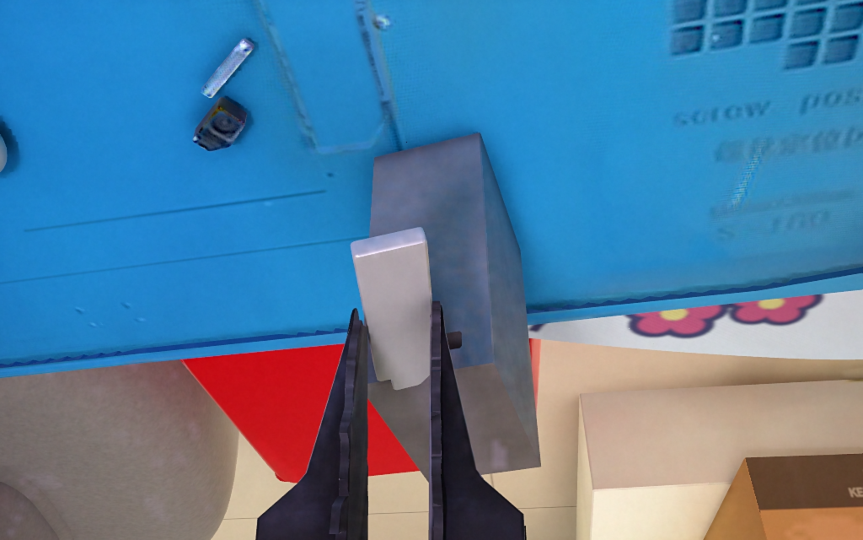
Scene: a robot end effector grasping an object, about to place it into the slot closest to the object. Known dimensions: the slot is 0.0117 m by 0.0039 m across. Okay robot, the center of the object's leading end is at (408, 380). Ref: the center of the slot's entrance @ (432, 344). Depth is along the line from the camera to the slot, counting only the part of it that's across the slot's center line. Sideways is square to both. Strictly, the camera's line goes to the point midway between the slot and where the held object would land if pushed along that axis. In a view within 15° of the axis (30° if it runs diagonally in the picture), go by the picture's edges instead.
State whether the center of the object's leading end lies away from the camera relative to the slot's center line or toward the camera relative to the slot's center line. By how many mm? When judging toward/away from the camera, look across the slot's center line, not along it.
toward, 7.5 mm

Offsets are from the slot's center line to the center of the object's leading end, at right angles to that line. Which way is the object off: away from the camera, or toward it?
toward

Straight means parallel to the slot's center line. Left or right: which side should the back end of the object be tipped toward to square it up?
Left

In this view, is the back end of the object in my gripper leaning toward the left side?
No

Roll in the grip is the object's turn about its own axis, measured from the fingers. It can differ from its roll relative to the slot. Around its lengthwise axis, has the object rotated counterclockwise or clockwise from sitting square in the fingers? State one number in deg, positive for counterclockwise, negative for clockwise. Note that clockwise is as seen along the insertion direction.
15

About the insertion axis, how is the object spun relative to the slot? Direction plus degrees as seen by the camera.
CCW 14°

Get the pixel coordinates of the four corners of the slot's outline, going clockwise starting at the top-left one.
(403, 340), (461, 330), (462, 347), (402, 357)

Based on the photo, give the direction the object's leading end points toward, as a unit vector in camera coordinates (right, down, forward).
[0.05, 0.64, 0.76]

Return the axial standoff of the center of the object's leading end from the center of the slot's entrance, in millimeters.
3.9 mm

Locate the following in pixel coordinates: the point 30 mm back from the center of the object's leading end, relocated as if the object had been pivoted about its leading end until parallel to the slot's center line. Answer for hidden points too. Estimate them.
(347, 282)

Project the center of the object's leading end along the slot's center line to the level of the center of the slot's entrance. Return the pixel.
(415, 391)
